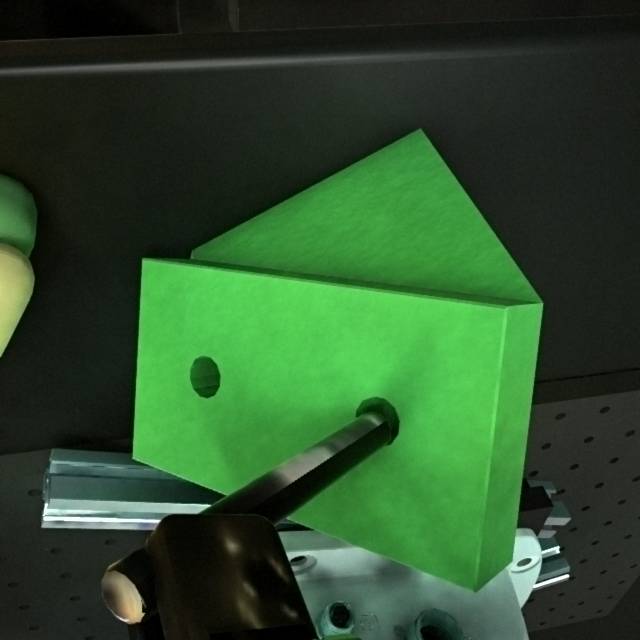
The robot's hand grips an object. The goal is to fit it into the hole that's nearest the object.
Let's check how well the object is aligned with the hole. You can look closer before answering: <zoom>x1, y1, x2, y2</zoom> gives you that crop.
<zoom>280, 350, 440, 510</zoom>
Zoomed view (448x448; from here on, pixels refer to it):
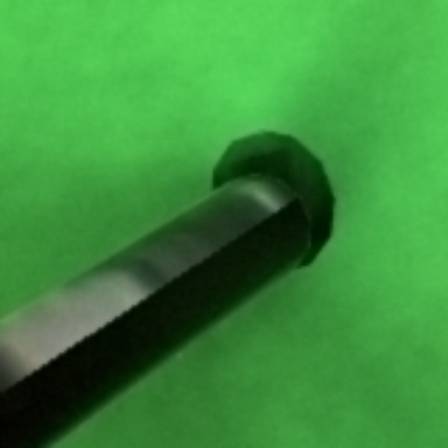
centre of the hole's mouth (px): (271, 201)
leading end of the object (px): (271, 219)
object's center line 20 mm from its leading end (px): (166, 289)
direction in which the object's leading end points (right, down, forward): [0.50, -0.16, 0.85]
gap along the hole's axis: 1.2 mm
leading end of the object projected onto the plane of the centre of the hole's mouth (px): (277, 217)

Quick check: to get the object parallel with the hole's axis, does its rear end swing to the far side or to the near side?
far side

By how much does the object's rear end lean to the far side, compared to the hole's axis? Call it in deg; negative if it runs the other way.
-4

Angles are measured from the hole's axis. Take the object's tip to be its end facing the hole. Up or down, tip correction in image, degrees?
Down 8°

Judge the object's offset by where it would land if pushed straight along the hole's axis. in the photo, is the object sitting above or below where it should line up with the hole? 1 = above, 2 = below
2

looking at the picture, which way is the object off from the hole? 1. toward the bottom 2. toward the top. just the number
1
